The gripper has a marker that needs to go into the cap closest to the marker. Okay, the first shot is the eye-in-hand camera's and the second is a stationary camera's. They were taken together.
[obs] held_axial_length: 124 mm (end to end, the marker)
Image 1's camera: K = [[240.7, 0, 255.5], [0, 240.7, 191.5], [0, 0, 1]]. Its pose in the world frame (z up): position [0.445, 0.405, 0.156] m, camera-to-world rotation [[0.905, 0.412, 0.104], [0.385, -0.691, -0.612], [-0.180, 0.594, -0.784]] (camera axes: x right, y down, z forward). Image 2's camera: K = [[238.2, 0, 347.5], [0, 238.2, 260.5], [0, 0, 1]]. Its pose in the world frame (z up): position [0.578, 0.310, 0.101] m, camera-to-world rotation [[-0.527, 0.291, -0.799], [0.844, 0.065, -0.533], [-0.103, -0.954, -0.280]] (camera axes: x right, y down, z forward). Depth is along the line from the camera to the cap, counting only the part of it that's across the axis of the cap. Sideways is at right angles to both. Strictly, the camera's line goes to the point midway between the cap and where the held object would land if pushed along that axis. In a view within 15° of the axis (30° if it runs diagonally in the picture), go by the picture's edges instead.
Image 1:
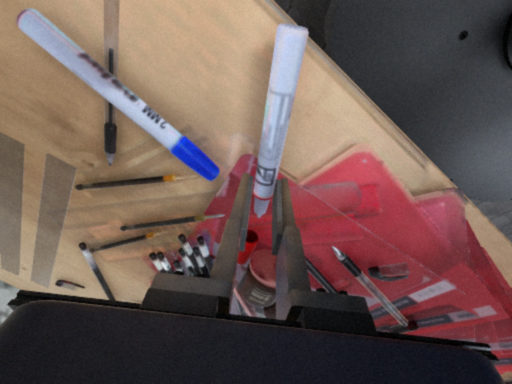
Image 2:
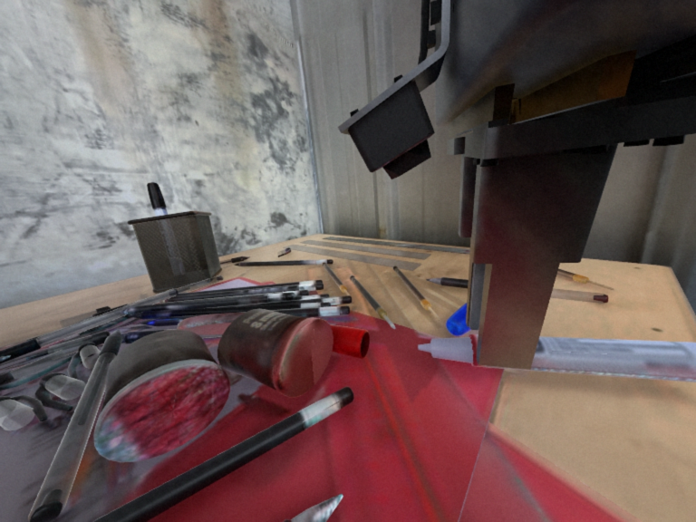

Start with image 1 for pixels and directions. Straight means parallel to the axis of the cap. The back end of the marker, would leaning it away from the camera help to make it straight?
Yes
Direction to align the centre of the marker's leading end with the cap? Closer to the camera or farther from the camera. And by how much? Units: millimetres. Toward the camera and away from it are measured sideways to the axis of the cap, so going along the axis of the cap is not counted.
5 mm farther
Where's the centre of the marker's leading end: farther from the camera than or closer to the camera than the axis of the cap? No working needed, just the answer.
Closer
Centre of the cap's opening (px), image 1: (250,236)
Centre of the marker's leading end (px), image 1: (258,217)
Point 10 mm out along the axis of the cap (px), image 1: (253,228)
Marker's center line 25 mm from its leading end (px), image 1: (263,193)
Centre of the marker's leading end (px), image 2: (418,347)
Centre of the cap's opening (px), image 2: (365,344)
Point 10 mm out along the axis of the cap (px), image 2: (381,347)
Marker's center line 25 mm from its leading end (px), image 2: (472,350)
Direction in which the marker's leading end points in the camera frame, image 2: [-0.95, 0.05, 0.32]
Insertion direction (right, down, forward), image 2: [-0.90, -0.05, 0.43]
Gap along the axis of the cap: 30 mm
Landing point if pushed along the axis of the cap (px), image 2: (364,336)
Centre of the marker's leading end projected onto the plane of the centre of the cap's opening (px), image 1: (248,240)
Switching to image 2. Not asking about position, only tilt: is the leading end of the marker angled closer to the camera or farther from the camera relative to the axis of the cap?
Closer
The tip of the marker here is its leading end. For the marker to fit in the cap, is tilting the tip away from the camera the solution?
Yes
